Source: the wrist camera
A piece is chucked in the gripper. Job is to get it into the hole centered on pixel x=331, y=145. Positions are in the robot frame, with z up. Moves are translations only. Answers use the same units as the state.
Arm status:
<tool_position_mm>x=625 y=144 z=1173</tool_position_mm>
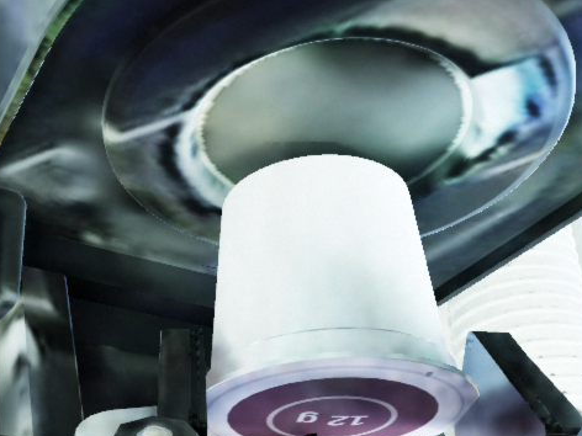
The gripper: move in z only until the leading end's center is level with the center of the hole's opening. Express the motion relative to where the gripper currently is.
x=0 y=0 z=-3
